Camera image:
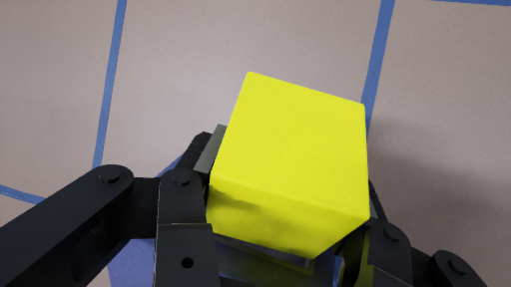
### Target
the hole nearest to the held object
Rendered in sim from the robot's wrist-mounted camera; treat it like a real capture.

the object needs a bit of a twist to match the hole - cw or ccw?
cw
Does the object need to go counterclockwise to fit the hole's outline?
No
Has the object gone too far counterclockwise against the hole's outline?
Yes
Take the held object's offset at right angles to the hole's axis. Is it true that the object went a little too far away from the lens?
No
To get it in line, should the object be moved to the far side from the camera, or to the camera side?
To the far side from the camera, 5.5 mm.
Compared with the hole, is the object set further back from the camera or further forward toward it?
Further forward
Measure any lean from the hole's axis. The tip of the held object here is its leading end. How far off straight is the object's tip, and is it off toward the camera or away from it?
23°, away from the camera
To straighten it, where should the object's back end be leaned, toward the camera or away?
It should be leaned away from the camera.
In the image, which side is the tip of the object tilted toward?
Left
